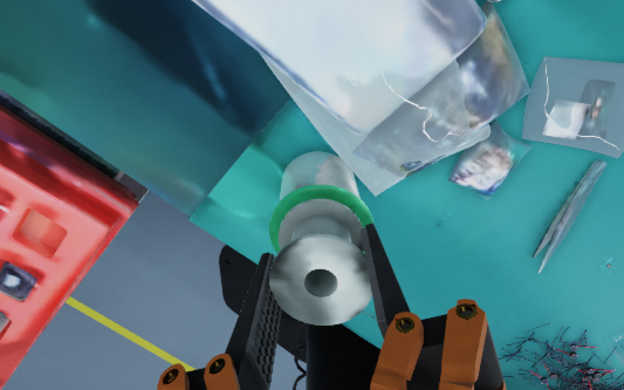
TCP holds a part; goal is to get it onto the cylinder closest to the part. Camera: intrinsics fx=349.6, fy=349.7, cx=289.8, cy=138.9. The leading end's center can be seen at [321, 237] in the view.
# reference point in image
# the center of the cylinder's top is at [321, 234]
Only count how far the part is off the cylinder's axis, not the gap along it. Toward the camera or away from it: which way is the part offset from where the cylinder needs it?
Toward

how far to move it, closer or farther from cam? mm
farther, 5.3 mm

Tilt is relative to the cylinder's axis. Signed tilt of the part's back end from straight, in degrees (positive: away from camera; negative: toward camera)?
-6°

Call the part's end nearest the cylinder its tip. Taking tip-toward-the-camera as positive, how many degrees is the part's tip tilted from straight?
-6 degrees
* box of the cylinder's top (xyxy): [269, 188, 375, 275]
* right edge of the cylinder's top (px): [375, 233]
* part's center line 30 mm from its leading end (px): [321, 270]
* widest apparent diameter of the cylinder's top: 106 px
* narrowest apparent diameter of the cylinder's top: 87 px
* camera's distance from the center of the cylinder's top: 22.4 cm
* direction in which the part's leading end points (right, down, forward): [0.09, -0.28, 0.96]
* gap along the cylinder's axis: 1.00 cm
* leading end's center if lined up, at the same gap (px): [321, 244]
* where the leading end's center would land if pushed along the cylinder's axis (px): [320, 227]
